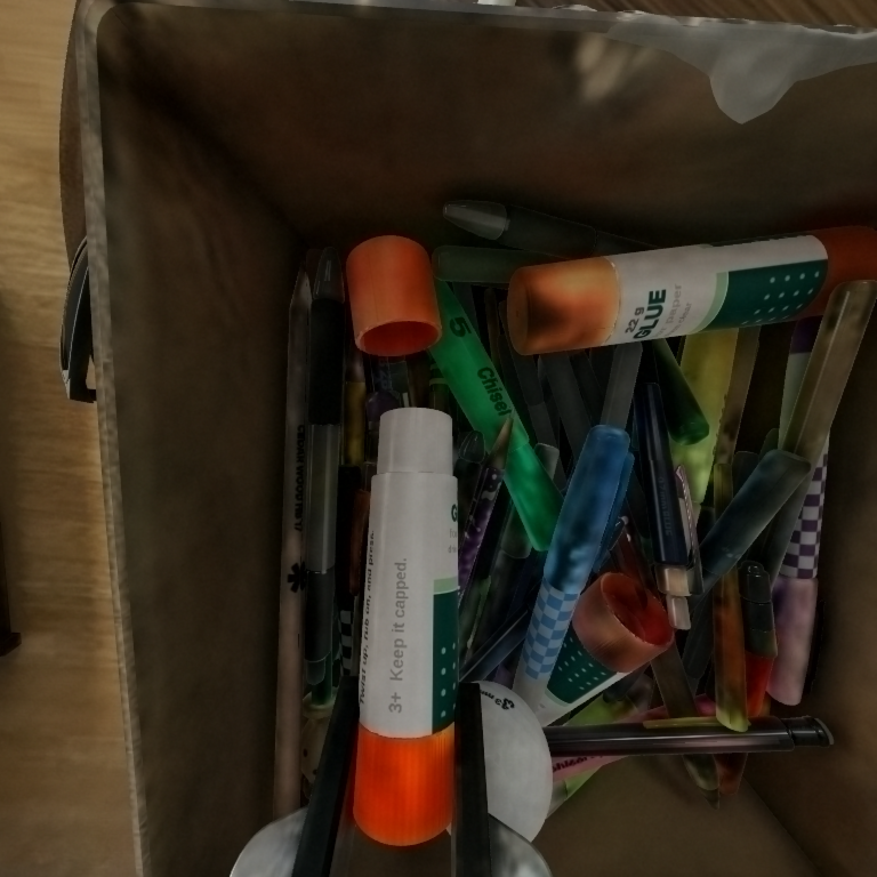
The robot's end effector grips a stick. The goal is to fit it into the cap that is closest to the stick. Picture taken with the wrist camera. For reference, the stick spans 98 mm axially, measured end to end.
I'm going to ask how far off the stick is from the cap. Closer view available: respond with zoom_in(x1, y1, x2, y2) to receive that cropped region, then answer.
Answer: zoom_in(170, 260, 690, 780)
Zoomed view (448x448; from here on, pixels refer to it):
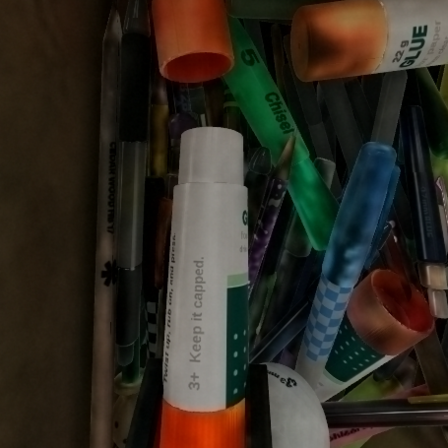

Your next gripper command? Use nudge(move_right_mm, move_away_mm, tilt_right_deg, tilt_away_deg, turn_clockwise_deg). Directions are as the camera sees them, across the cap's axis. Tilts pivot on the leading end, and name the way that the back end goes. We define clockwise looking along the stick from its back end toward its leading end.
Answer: nudge(-1.4, -10.1, 10, 9, 0)

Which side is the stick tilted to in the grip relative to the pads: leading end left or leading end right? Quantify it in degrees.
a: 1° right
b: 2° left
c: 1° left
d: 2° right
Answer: b
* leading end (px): [212, 137]
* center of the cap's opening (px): [197, 68]
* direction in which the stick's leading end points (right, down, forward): [0.01, -0.96, 0.27]
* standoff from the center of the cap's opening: 23.5 mm
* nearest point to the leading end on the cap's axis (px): [207, 133]
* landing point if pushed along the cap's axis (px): [203, 78]
